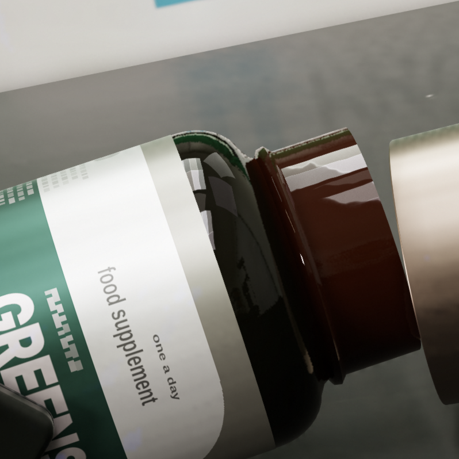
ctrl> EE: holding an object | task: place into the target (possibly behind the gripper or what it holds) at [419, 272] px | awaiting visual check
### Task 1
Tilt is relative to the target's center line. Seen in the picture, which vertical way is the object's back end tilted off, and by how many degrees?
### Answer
Down, 7.0°
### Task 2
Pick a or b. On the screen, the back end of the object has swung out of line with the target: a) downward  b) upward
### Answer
a
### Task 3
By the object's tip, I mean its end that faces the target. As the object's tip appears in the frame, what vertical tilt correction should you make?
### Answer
Tip tilted down
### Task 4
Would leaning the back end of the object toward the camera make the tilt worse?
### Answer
Yes
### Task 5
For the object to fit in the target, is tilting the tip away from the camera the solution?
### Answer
No
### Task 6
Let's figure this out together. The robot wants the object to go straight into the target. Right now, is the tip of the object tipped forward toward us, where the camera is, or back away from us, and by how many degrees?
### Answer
Back away from us, 10.9 degrees.
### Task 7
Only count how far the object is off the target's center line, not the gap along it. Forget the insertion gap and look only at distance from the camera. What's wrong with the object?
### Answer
Too close to the camera.
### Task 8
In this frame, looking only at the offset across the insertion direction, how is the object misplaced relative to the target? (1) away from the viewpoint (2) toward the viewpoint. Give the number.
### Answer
2
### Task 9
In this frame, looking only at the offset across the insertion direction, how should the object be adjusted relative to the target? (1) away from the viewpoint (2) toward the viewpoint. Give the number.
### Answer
1
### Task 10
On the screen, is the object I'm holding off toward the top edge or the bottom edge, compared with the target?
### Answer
top
